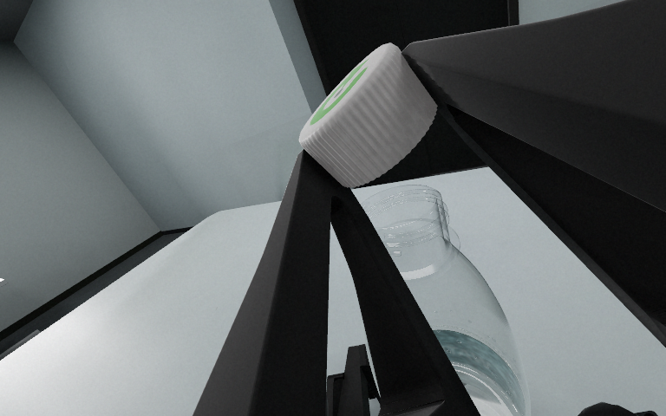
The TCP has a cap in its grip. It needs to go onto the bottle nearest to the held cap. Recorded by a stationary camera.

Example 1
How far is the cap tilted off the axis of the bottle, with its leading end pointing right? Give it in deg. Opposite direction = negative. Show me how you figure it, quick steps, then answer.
Leading end at (381, 142)
10 mm back along its center line: (357, 114)
If it were straight, that would be at (371, 104)
The difference has a component of 15.9 px left
At about 4.06 px/mm, that's 15.9 / 4.06 = 3.9 mm
Its back end leans asin(3.9 / 10) = 23° that way, so its leading end points right
=> +23
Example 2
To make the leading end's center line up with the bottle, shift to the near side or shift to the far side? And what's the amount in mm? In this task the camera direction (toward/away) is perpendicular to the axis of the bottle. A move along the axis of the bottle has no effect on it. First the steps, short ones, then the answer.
Leading end at (381, 142), bottle at (394, 204)
Gap along the axis ≈ 20.6 mm
Pushed straight on, it lands at (400, 207)
Its miss has a component of 4.1 px to the near side
Scale that way ≈ 1.5 px/mm
Offset = 4.1 / 1.5 = 2.7 mm
=> 2.7 mm to the far side
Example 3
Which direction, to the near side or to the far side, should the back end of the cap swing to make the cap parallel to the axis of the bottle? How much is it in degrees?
10° to the far side
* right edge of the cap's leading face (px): (434, 99)
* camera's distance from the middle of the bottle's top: 7.9 cm
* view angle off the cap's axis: 69°
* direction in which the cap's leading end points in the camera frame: [0.70, 0.59, 0.40]
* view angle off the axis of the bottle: 63°
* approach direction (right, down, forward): [0.35, 0.85, 0.40]
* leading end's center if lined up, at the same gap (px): (376, 141)
